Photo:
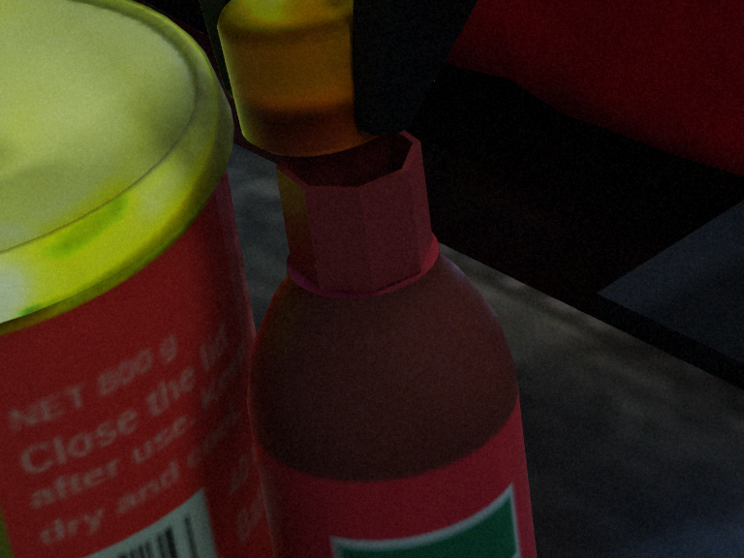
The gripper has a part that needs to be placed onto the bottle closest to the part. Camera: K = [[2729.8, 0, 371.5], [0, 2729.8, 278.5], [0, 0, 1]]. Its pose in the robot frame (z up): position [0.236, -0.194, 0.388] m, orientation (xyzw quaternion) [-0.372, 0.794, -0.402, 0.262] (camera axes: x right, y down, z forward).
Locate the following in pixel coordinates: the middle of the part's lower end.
(327, 120)

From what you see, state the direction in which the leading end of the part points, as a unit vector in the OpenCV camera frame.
[0.19, 0.86, 0.48]

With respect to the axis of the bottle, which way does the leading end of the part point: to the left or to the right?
Right

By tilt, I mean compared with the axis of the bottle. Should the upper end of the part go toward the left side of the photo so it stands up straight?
No

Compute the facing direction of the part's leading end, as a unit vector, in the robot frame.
[-0.09, -0.02, -1.00]

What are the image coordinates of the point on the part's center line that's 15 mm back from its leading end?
(312, 53)

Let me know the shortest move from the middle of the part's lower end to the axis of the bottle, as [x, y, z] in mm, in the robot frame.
[-10.8, 2.9, 0.0]

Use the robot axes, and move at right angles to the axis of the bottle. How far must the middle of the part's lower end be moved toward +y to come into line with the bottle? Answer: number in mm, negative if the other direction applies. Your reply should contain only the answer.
2.9

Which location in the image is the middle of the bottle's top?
(348, 154)

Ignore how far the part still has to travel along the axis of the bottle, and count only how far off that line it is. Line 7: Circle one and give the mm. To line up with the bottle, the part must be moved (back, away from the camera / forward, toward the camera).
Forward, toward the camera, 10.8 mm

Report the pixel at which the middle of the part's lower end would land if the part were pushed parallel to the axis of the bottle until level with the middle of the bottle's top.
(328, 129)

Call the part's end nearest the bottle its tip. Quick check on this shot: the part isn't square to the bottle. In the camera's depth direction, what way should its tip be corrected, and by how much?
Away from the camera, 4°

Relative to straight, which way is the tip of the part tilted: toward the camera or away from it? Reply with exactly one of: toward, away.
toward

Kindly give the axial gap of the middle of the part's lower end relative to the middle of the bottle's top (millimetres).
2.2

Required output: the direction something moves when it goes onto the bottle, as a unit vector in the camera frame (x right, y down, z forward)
[0.12, 0.83, 0.54]

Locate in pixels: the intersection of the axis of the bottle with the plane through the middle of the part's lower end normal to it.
(346, 144)

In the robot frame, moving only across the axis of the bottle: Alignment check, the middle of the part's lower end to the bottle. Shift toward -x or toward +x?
-x
